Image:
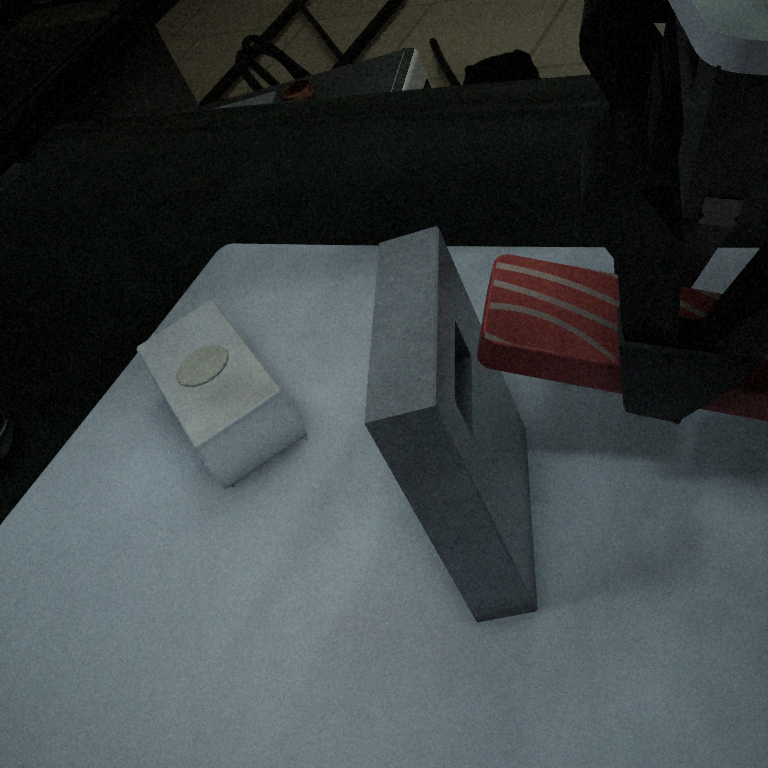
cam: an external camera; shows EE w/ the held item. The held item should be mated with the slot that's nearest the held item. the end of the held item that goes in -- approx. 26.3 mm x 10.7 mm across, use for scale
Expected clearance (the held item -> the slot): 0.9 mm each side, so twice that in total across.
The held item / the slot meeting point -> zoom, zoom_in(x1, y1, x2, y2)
zoom_in(380, 110, 760, 490)
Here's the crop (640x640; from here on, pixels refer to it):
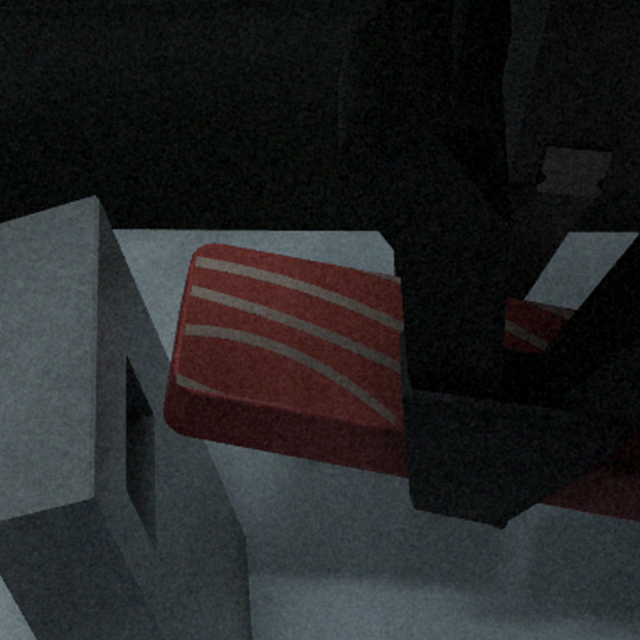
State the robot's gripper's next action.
Swing the held item's tail end 25° up in the image and 13° towards the camera, pivoting on its leading end. Roll it 12° clockwise, as seen from its tail end. Move the held item 14.3 mm down in the image and 1.4 mm away from the camera. Then push it straight in.
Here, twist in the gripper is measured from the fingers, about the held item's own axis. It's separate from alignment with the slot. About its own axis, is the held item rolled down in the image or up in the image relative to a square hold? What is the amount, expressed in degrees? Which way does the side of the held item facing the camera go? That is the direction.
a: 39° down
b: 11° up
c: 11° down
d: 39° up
c
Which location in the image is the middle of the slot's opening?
x=140, y=450
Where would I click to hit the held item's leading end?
x=176, y=334
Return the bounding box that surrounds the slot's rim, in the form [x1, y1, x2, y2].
[126, 353, 156, 552]
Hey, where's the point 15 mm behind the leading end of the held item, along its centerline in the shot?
x=284, y=354
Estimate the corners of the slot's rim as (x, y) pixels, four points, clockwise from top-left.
x=126, y=353, x=154, y=415, x=156, y=552, x=126, y=490
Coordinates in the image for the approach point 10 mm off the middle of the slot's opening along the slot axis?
x=209, y=433
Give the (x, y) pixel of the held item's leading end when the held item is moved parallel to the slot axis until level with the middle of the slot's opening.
x=112, y=351
